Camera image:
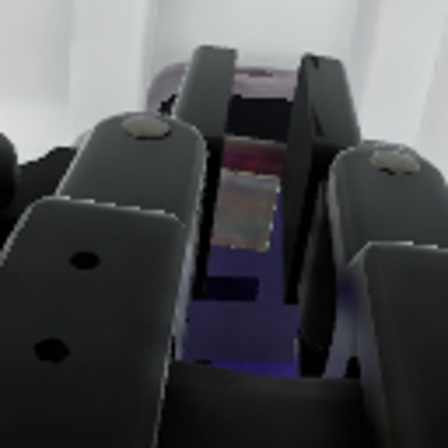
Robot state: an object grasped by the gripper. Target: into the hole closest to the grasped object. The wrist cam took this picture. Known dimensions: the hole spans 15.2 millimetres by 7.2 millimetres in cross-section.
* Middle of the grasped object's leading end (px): [238, 245]
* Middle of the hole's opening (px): [221, 288]
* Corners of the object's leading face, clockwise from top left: [209, 238], [266, 246], [266, 252], [208, 245]
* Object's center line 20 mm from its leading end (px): [255, 142]
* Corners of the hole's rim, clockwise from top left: [179, 274], [260, 278], [265, 302], [181, 299]
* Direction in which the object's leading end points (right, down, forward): [-0.19, 0.84, 0.51]
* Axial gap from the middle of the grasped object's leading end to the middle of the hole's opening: 11.7 mm
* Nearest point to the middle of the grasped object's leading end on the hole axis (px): [229, 236]
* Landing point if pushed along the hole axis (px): [230, 298]

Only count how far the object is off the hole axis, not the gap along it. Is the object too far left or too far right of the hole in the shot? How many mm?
Right, 1.8 mm

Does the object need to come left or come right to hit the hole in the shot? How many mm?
Left, 1.8 mm

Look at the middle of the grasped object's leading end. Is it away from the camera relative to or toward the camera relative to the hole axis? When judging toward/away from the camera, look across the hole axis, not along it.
Toward

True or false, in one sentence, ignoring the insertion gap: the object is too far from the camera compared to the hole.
False, it is not too far from the camera.

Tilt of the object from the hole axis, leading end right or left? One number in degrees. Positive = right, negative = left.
-1

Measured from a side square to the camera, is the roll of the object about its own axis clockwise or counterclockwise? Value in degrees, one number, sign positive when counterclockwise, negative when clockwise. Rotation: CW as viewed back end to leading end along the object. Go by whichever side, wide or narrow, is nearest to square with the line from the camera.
4
